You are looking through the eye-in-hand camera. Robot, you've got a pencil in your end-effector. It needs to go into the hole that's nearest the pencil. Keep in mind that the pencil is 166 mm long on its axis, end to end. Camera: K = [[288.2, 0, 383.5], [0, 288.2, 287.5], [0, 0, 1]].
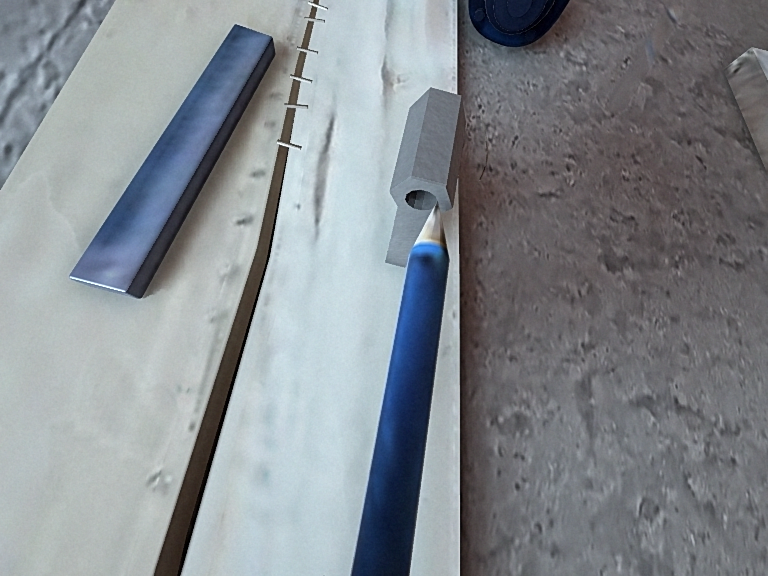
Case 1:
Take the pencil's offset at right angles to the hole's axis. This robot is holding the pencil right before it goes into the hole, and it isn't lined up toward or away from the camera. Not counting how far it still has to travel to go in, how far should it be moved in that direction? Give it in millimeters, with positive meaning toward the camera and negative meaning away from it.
-2.9 mm
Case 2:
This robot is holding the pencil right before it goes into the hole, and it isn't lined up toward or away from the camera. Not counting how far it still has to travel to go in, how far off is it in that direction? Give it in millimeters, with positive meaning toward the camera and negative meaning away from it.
+2.9 mm
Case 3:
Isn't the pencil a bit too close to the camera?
Yes
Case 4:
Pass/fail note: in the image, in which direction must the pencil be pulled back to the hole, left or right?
Left
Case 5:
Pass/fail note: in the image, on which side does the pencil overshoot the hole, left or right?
Right
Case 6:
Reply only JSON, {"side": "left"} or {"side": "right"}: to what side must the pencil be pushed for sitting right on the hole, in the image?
{"side": "left"}
